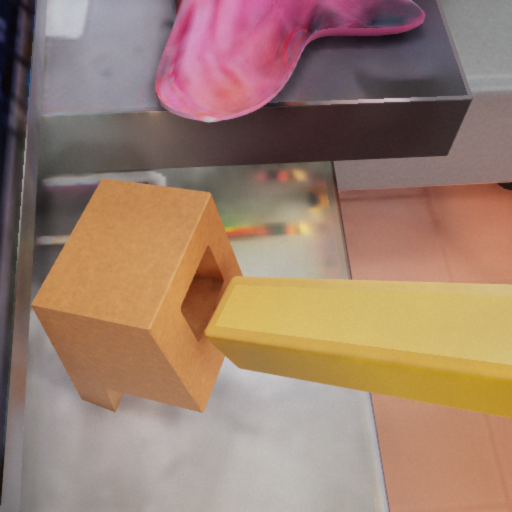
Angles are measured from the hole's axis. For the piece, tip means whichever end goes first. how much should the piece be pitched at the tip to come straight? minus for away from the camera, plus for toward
+22°

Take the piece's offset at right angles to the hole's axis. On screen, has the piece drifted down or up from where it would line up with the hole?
Down

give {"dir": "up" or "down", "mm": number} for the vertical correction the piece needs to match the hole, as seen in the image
{"dir": "up", "mm": 8}

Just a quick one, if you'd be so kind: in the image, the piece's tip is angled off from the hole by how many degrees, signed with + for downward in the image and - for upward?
+4°

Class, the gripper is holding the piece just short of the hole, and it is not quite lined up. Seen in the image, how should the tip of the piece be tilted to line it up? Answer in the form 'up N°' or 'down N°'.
up 4°

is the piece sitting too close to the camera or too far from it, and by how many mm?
too far from the camera, 2 mm

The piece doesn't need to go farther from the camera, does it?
No, it doesn't.

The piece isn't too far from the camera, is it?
Yes, it is.
